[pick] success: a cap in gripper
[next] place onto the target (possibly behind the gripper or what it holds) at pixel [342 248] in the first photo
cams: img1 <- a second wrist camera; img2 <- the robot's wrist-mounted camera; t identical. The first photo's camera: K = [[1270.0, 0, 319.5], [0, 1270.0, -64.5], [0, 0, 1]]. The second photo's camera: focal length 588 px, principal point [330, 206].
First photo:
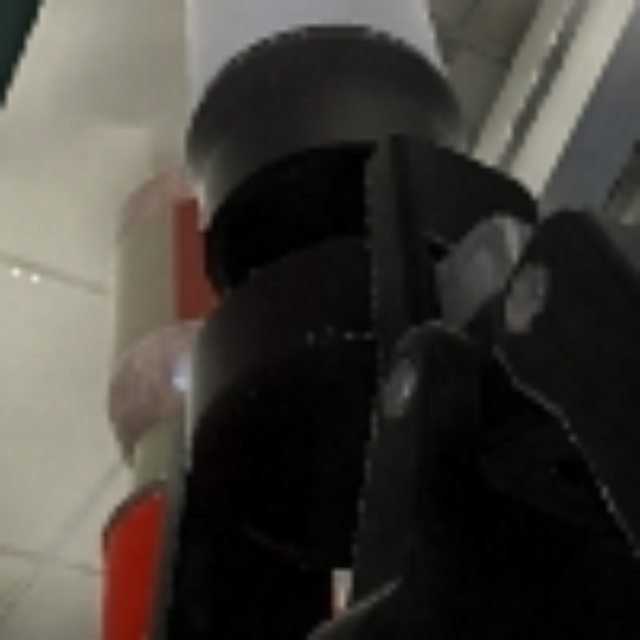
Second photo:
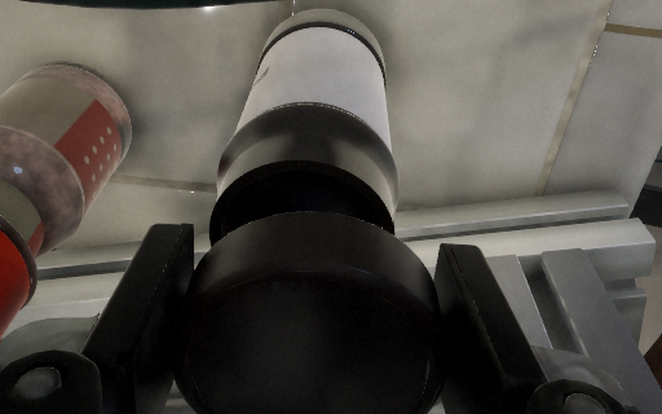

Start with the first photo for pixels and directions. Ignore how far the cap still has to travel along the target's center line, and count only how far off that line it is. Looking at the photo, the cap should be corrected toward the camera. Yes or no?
No
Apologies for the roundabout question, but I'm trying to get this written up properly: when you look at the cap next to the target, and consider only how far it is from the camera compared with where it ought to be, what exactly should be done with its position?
Move it farther from the camera
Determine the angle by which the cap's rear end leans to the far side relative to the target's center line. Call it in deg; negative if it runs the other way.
-1.0
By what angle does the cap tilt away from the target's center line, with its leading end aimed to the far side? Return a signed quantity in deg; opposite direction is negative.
1.0
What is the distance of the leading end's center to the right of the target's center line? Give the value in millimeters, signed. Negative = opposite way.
0.5
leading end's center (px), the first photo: [365, 364]
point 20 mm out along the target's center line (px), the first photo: [361, 360]
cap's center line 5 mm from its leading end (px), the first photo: [371, 396]
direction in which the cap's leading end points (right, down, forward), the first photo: [-0.10, -0.51, 0.85]
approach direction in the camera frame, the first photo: [-0.11, -0.53, 0.84]
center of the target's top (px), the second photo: [301, 242]
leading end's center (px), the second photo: [312, 314]
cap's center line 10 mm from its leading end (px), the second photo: [310, 356]
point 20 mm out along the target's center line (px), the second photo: [295, 306]
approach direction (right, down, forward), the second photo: [0.02, -0.55, 0.83]
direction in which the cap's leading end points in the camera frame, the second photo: [0.01, -0.54, 0.84]
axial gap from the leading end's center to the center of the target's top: 23.7 mm
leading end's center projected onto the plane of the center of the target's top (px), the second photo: [318, 236]
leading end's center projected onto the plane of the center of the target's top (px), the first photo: [343, 229]
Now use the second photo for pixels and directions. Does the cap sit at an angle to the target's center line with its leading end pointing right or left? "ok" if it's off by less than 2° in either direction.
ok
